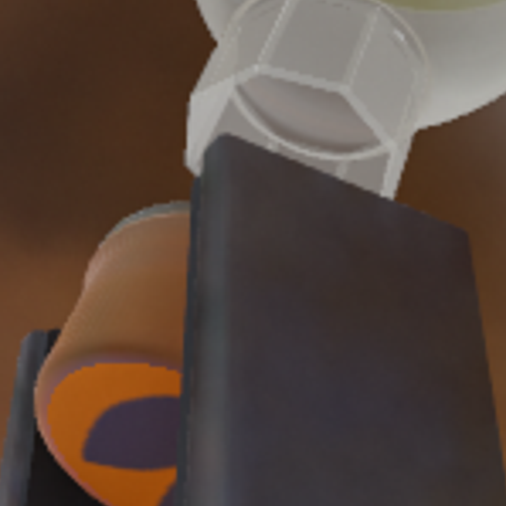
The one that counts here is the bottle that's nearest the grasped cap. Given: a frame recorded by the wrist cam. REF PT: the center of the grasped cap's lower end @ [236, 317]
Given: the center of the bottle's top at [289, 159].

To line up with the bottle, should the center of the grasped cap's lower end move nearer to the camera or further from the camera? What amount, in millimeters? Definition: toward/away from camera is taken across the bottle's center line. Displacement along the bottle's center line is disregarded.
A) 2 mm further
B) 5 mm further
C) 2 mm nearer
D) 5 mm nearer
C
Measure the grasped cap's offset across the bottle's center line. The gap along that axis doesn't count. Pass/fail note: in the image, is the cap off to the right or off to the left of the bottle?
Off to the right
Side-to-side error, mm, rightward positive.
1 mm
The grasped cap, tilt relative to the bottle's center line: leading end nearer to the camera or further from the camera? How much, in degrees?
0°
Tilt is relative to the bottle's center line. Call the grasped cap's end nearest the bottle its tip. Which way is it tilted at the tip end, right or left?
right
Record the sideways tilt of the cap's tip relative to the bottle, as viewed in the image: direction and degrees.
Right, 3°
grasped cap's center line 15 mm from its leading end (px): [189, 420]
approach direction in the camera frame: [0.29, -0.66, 0.70]
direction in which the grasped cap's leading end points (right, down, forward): [0.33, -0.64, 0.70]
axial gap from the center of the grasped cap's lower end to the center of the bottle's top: 25 mm
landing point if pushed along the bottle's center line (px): [292, 172]
